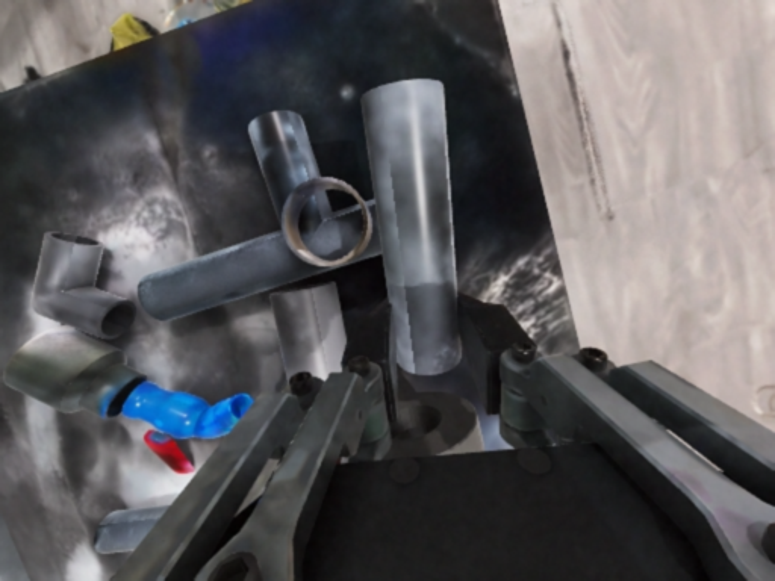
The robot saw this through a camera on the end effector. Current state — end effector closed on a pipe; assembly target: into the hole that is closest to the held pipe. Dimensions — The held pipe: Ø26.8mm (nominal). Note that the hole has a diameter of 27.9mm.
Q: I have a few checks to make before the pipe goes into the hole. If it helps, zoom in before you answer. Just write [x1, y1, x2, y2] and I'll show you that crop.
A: [260, 90, 700, 530]
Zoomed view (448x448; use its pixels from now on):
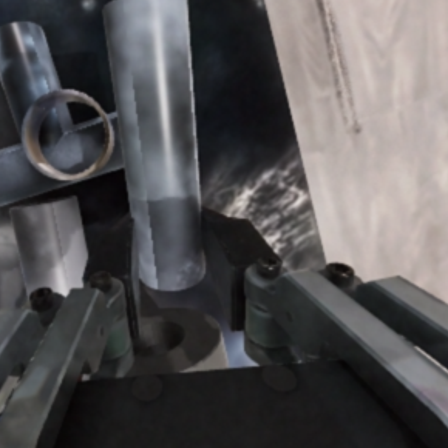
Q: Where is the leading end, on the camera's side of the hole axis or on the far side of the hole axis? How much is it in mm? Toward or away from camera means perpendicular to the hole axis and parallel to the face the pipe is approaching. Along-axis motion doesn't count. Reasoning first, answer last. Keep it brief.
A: Leading end at (171, 272), hole at (154, 337)
Gap along the axis ≈ 29.4 mm
Pushed straight in, it lands at (187, 338)
Its miss has a component of 7.9 px towards the camera
Scale that way ≈ 1.2 px/mm
Offset = 7.9 / 1.2 = 6.6 mm
Answer: 6.6 mm to the camera's side
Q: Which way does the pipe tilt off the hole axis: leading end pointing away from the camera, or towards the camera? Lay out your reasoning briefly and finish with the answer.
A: If it were straight, the pipe would be seen about 71° from end-on
It's seen about 59° from end-on
Its back end leans 71 - 59 = 12° towards the camera, so its leading end points away from the camera
Answer: away
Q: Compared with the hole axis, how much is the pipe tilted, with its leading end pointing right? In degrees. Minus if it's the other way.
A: -6
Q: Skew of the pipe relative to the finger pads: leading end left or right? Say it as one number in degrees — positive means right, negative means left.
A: 1
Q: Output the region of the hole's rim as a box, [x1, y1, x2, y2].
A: [123, 321, 185, 356]
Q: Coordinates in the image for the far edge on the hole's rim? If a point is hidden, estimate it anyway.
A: (152, 323)
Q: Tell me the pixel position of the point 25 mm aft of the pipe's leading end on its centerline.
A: (166, 216)
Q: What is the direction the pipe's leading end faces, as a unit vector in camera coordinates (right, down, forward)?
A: [0.13, 0.94, 0.32]
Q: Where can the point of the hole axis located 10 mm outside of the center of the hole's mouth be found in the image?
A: (149, 316)
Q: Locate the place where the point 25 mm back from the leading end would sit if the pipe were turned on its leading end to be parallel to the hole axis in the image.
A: (158, 214)
